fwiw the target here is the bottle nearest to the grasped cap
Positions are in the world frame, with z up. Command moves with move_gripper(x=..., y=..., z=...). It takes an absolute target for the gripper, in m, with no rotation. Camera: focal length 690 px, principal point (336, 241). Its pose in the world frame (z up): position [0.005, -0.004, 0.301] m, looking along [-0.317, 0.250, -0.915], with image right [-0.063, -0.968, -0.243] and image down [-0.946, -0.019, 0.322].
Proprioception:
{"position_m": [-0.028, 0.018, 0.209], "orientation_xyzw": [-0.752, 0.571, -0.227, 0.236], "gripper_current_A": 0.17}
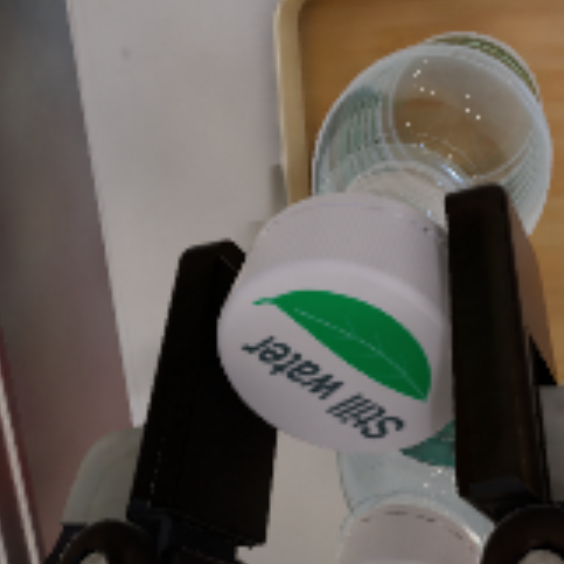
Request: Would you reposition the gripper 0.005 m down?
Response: move_gripper(x=-0.028, y=0.018, z=0.204)

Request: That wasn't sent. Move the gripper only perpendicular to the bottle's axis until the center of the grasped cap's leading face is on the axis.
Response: move_gripper(x=-0.032, y=0.019, z=0.209)
